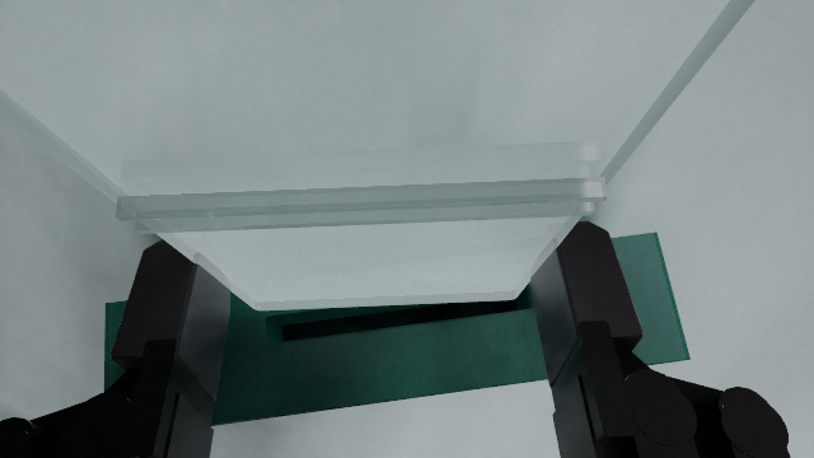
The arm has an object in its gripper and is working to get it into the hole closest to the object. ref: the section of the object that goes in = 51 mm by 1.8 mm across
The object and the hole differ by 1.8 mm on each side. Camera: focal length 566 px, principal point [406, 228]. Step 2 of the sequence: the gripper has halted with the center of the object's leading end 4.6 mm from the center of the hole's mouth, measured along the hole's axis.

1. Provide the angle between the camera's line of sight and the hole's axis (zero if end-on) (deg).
8 degrees
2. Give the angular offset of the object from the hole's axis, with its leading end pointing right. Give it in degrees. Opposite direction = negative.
+1
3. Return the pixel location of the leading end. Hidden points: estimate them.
[385, 301]
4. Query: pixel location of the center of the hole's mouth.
[400, 312]
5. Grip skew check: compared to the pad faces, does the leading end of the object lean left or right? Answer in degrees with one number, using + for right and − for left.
0
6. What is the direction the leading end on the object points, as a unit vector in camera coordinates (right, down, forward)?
[0.01, 0.33, 0.94]
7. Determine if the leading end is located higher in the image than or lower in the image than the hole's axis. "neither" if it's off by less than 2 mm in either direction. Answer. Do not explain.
neither
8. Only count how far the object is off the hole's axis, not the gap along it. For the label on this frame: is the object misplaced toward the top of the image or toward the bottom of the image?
Top
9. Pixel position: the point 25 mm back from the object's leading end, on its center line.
[378, 266]
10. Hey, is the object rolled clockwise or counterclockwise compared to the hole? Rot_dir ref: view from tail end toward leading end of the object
Clockwise
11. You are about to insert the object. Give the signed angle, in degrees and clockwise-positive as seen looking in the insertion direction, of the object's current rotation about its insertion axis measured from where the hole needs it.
+5°
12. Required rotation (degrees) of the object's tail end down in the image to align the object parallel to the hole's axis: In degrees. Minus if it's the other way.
+3
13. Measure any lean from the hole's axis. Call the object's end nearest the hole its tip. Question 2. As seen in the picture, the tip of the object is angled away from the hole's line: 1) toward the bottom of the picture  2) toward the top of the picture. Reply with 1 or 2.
1
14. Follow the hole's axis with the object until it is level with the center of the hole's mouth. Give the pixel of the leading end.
[386, 304]
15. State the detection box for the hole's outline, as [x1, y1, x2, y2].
[265, 281, 535, 343]
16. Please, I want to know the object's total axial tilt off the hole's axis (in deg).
4 degrees
